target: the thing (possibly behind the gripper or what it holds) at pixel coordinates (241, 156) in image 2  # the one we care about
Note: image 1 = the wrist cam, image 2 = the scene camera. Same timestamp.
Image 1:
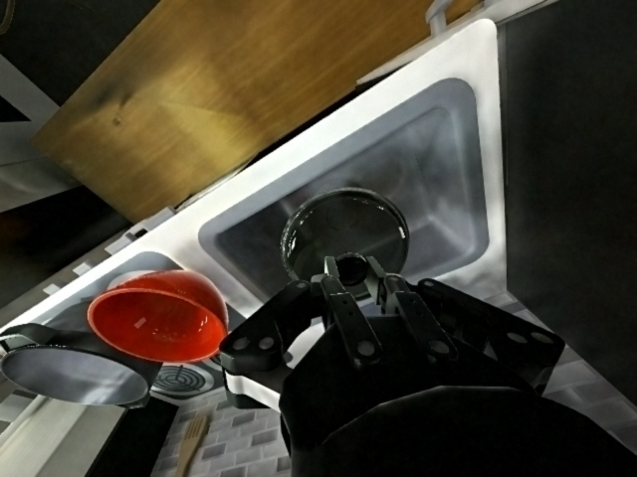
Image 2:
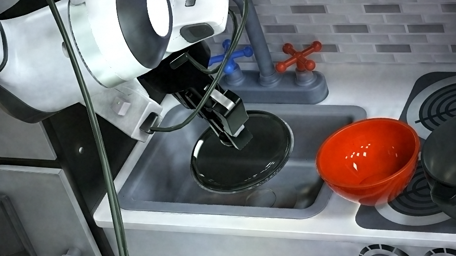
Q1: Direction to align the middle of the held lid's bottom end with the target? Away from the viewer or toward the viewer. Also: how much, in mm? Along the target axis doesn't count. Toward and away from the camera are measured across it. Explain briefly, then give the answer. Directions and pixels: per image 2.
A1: Image 2: leading end at (242, 153), target at (241, 156)
Image 1: leading end at (344, 250), target at (352, 246)
Let g be the gap along the axis, d the offset away from image 2's camera, and s the offset to the right in image 2
s ≈ 1.6 mm
In image 2 it looks 2.5 mm out along the axis: 0.8 g + 0.6 d = 2.5
In image 1 it looks -8.6 mm across the axis (right is positive): 0.67 d - 0.74 s = -8.6
Solving: g = 11.4 mm, d = -11.1 mm
=> 11.1 mm away

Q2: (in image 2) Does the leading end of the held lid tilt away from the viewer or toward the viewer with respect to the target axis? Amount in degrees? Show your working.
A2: If it were straight, the held lid would be seen about 53° from end-on
It's seen about 49° from end-on
Its tail end leans 53 - 49 = 4° toward the viewer, so its leading end points away from the viewer
=> 4° away
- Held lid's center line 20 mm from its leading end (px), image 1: (347, 261)
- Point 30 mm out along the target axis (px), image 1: (359, 265)
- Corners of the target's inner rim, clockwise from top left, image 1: (210, 238), (452, 98), (476, 253), (300, 324)
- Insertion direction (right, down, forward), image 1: [-0.06, -0.54, 0.84]
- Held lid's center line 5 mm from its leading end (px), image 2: (240, 150)
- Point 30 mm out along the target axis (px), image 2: (234, 136)
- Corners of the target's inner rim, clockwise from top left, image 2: (179, 109), (357, 112), (310, 209), (125, 200)
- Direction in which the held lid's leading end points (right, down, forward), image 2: [0.34, 0.68, 0.65]
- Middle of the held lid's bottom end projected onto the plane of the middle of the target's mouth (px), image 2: (244, 161)
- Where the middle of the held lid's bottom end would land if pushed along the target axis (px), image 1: (342, 243)
